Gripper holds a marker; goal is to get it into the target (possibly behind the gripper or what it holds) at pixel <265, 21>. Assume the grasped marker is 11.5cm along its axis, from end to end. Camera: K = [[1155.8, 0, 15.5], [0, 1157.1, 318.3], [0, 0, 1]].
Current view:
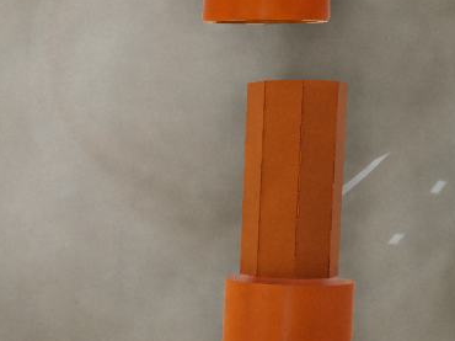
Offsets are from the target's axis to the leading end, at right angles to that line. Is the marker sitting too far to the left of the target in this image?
No

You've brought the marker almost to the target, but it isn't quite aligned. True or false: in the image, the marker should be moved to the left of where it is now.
True

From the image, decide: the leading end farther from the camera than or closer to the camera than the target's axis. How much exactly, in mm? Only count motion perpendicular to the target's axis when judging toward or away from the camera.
Can't tell exactly from this view: probably between 19 mm closer and 0 mm. I'd look again from closer, or from another side.

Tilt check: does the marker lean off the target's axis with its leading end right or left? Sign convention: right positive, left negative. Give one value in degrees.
-0.4

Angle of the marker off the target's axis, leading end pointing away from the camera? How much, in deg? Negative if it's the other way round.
5.1

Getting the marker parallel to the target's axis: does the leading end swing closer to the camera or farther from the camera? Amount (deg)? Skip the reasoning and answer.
Closer, 5.1 degrees

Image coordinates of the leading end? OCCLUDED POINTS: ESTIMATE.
(297, 83)

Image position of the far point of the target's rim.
(265, 23)

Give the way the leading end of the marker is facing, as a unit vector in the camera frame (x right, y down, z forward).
[0.02, -0.99, -0.13]

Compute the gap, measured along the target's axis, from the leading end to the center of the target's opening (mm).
8 mm

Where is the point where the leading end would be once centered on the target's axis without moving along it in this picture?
(262, 82)

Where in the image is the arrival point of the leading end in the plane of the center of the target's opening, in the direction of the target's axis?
(300, 20)
